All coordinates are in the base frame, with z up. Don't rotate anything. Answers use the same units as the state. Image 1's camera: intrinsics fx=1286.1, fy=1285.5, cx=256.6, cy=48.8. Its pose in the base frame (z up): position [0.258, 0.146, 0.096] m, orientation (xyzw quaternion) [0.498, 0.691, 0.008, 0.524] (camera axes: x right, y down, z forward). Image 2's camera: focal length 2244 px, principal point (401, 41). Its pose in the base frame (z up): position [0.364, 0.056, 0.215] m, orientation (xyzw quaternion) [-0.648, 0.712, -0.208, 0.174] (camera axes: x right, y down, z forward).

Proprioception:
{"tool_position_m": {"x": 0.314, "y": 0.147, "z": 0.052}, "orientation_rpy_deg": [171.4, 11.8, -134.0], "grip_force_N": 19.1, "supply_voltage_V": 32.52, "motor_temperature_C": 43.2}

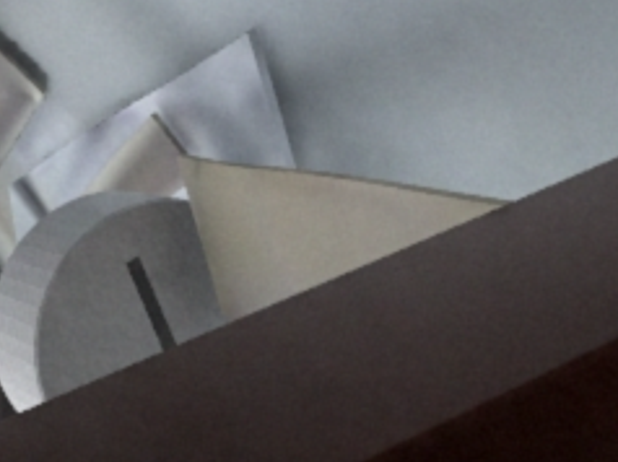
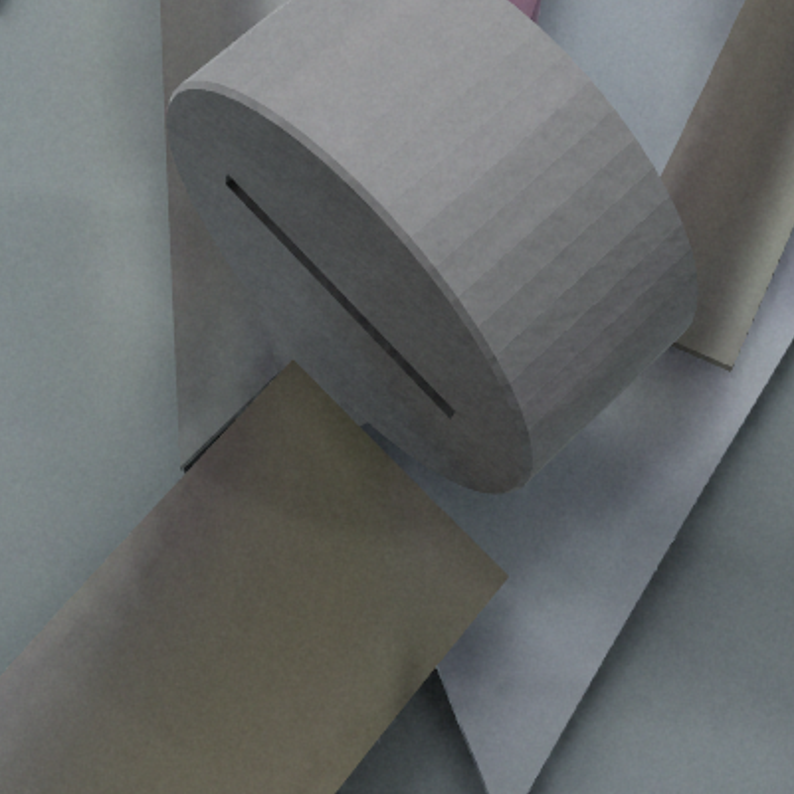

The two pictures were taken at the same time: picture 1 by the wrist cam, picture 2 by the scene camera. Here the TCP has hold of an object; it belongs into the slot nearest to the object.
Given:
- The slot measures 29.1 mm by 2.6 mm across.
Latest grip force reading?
19.1 N
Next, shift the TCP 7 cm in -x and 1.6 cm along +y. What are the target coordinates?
{"x": 0.244, "y": 0.163, "z": 0.052}
